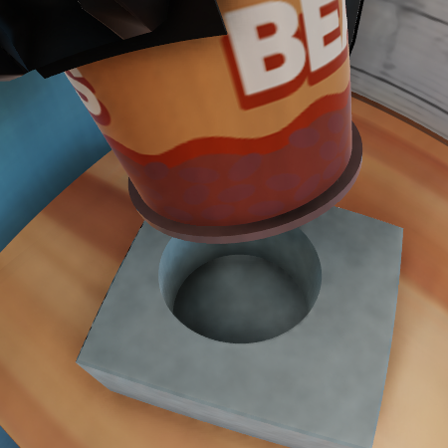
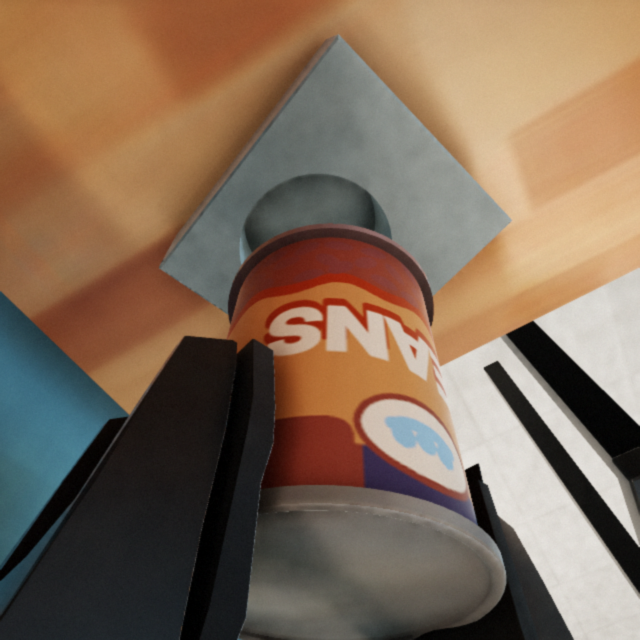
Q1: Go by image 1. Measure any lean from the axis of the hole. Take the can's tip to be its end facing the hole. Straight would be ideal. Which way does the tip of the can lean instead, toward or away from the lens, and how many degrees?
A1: Toward the lens, 2°
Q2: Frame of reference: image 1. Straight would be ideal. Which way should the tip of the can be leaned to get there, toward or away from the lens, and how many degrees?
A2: Away from the lens, 2°
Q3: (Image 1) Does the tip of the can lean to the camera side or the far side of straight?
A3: It leans to the camera side, by 2°.
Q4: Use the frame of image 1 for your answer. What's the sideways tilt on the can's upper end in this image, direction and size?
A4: Left, 12°
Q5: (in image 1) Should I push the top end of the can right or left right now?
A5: Right
